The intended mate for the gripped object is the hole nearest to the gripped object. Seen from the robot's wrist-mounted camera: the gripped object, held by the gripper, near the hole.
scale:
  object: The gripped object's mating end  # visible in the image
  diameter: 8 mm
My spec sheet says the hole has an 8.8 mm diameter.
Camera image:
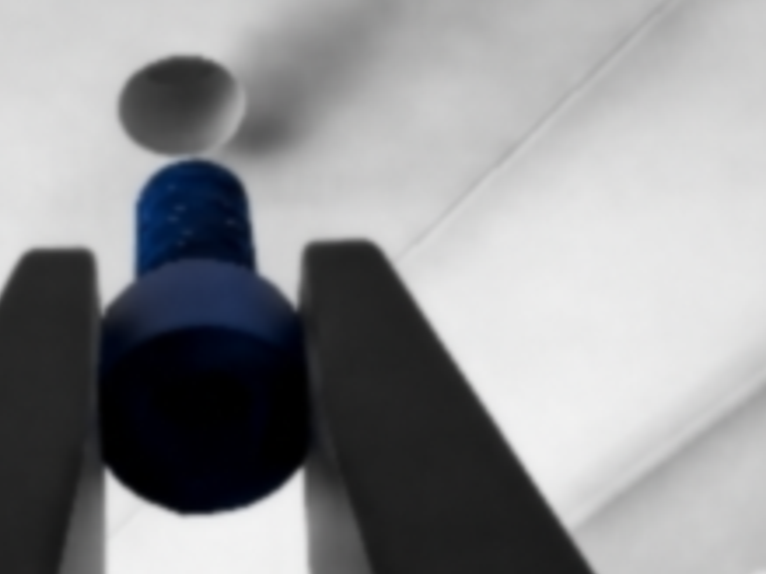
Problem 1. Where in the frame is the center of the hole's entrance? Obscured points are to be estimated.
(181, 108)
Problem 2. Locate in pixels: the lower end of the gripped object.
(192, 207)
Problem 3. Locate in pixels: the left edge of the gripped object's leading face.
(135, 211)
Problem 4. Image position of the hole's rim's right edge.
(243, 103)
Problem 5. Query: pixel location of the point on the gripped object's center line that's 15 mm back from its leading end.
(197, 309)
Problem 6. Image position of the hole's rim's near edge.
(177, 57)
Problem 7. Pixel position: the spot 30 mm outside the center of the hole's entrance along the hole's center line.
(204, 421)
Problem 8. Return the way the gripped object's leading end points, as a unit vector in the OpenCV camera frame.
[0.03, -0.43, 0.90]
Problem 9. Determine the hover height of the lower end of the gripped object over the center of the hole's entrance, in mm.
5.4
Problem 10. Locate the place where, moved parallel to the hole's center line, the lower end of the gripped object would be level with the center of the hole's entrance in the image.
(188, 160)
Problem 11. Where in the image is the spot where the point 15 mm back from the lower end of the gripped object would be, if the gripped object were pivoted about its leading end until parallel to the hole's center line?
(203, 358)
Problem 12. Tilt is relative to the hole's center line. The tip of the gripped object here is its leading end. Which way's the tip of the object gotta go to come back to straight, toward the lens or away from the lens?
Toward
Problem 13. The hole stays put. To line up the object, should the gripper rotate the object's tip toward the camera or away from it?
Rotate the tip 15° toward the camera.
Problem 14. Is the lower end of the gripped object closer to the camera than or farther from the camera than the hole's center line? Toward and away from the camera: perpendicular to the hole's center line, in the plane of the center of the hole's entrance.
Farther
